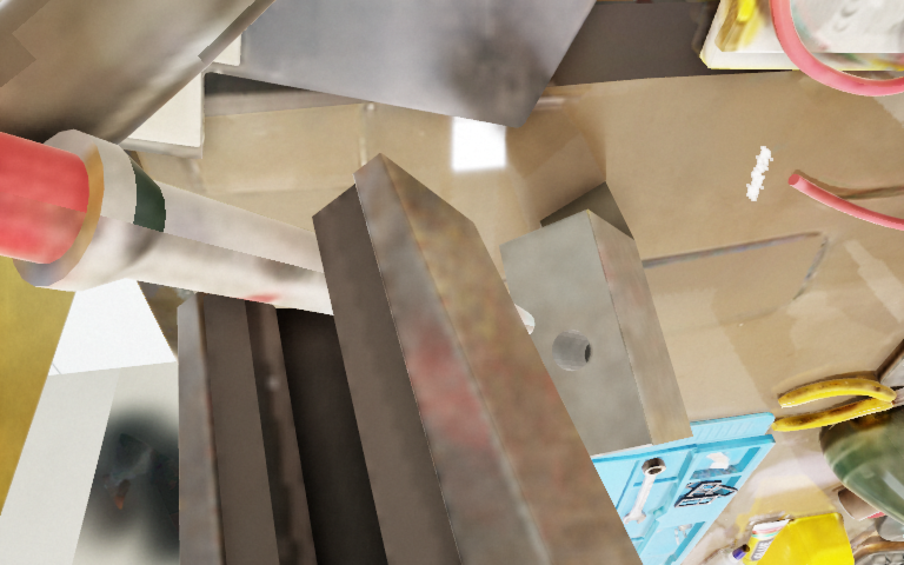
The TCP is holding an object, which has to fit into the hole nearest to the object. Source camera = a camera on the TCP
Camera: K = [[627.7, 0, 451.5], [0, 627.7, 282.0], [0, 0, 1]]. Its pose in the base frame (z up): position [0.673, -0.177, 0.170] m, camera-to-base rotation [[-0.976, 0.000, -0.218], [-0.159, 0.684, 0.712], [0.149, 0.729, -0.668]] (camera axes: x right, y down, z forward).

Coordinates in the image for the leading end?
(522, 324)

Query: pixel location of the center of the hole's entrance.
(571, 350)

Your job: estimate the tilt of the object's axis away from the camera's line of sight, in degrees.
23

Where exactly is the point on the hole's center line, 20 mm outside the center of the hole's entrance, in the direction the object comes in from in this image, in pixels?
(538, 345)

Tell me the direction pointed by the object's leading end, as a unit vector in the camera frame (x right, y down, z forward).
[0.48, 0.15, 0.86]

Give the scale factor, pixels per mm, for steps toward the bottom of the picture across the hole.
3.8

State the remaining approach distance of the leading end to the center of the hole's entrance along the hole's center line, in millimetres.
27.6 mm

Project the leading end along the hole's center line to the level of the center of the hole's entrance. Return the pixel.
(569, 334)

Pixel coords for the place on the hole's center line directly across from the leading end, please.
(524, 342)

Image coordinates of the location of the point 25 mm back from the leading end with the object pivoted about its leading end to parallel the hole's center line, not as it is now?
(465, 312)

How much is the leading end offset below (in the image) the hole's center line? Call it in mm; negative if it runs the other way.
-4.2

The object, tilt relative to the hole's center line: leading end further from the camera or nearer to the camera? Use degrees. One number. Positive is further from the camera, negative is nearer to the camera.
4

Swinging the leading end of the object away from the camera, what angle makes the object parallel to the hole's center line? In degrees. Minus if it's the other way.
-4

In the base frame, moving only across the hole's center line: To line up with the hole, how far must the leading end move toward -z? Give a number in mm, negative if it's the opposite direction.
-3.8

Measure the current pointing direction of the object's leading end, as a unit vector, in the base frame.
[-0.66, 0.64, -0.39]

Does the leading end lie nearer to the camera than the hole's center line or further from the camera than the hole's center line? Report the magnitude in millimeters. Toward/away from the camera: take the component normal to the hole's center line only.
1.3 mm further

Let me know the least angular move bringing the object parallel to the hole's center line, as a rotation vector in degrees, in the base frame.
[0, 3, 4]

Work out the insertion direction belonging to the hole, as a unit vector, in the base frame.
[-0.71, 0.60, -0.36]
